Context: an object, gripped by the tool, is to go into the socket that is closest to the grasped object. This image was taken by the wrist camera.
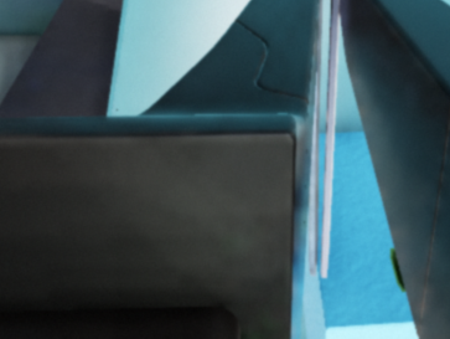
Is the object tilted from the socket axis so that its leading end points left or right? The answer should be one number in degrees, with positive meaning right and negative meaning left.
-1

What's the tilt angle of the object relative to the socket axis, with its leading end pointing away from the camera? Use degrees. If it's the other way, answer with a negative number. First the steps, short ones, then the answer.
If it were straight, the object would be seen about 39° from end-on
It's seen about 35° from end-on
Its back end leans 39 - 35 = 4° towards the camera, so its leading end points away from the camera
=> 4

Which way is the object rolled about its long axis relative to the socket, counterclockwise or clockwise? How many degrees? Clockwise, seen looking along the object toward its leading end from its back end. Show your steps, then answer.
Across its leading end, its midline runs from [310, 264] to [327, 267]
Matched to the socket, that would run from [310, 266] to [327, 265]
So it's rolled about 13° clockwise
=> clockwise, 13°

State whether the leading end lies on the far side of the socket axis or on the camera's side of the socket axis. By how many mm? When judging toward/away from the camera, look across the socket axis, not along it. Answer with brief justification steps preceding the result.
Leading end at [318, 265], socket at [409, 268]
Gap along the axis ≈ 6.2 mm
Pushed straight in, it lands at [318, 286]
Its miss has a component of 35.6 px towards the camera
Scale that way ≈ 4.03 px/mm
Offset = 35.6 / 4.03 = 8.8 mm
=> camera's side, 8.8 mm

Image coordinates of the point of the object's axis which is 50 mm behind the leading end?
[326, 90]

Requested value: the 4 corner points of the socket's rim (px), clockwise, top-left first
[390, 250], [417, 249], [430, 287], [400, 289]

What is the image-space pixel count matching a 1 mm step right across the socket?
4.3

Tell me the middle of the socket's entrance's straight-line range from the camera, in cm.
17.1 cm

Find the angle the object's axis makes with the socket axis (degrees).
4°
